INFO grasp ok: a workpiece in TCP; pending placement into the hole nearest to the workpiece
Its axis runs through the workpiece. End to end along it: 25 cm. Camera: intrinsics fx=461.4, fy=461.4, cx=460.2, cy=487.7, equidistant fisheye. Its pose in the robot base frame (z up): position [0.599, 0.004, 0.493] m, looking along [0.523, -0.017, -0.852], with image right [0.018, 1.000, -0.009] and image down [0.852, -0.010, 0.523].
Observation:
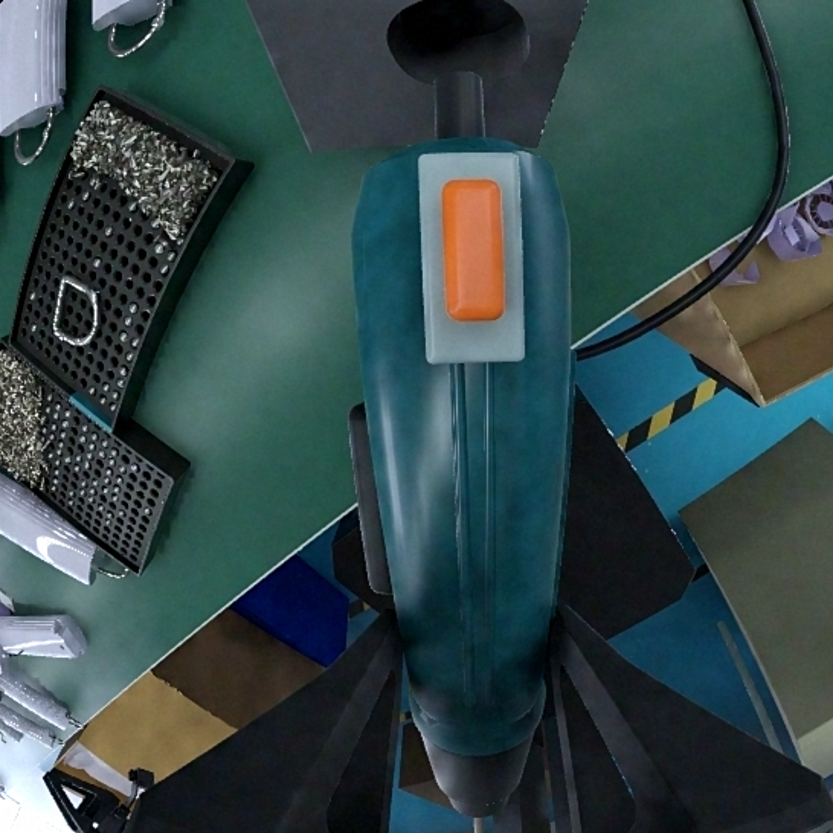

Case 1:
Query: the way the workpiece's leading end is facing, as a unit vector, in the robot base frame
[-0.99, -0.02, -0.16]

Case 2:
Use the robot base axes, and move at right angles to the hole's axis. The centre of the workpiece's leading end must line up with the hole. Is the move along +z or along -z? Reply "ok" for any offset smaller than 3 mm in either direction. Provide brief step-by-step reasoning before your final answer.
Move right ≈ 0.4 mm, along [0.00, 1.00, -0.01]
Move to the far side ≈ -1.7 mm, along [0.45, -0.01, -0.89]
z: 0.4 × -0.01 + -1.7 × -0.89 = 1.5 mm
Answer: ok

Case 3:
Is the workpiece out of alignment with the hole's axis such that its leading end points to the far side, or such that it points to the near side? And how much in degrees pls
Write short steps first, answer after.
If it were straight, the workpiece would be seen about 44° from end-on
It's seen about 61° from end-on
Its tail end leans 61 - 44 = 17° to the far side, so its leading end points to the near side
Answer: 17 deg to the near side

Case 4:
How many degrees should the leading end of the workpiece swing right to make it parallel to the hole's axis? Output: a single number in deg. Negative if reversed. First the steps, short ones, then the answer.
Leading end at x=457, y=79
50 mm back along its center line: x=467, y=323
If it were straight, that would be at x=460, y=312
The difference has a component of 6.5 px right
At about 5.93 px/mm, that's 6.5 / 5.93 = 1.1 mm
Its tail end leans asin(1.1 / 50) = 1° that way, so its leading end points left
Answer: 1

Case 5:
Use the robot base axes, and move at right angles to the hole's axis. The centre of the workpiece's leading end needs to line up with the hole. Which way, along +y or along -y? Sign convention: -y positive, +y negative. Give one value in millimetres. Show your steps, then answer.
Move right ≈ 0.4 mm, along [0.00, 1.00, -0.01]
Move to the far side ≈ -1.7 mm, along [0.45, -0.01, -0.89]
y: 0.4 × 1.0 + -1.7 × -0.01 = 0.4 mm
Answer: -0.4

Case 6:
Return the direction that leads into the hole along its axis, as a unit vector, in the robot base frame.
[-0.89, 0.00, -0.45]

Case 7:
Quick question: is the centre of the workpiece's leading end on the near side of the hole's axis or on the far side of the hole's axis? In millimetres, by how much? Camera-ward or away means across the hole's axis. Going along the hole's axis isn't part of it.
1.7 mm to the far side

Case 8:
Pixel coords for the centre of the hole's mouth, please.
x=459, y=43

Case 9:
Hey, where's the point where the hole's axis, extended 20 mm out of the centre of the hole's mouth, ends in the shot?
x=460, y=108

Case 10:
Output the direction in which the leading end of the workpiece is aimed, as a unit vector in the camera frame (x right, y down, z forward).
[-0.03, -0.93, -0.38]

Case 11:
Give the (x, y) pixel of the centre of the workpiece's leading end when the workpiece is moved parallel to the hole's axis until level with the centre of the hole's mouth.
x=457, y=49

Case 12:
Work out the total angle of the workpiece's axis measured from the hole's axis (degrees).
17
